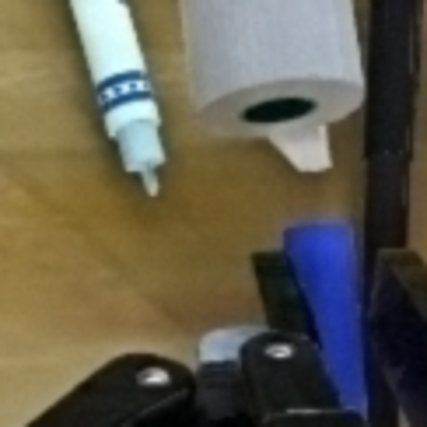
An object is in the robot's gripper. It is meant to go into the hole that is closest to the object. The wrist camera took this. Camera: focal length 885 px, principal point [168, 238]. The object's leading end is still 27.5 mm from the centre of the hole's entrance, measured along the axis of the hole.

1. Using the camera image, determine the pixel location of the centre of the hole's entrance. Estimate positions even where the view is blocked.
[278, 110]
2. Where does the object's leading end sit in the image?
[316, 229]
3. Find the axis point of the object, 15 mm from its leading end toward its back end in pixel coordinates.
[322, 304]
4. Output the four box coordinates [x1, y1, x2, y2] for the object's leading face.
[281, 221, 351, 236]
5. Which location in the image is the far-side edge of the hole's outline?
[280, 121]
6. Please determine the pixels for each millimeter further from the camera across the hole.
1.5
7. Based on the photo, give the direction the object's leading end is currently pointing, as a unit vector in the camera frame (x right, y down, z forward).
[-0.04, -0.98, 0.20]
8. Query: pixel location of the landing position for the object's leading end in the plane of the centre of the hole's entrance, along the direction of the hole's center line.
[298, 97]
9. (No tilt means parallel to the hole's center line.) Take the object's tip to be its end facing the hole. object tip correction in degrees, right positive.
-3
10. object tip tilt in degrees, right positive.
3
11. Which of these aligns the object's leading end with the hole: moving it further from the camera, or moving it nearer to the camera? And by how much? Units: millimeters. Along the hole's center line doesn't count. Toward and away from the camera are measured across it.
Unclear from this view: somewhere between 1.0 mm nearer and 9.0 mm further. A closer look or another angle would help.
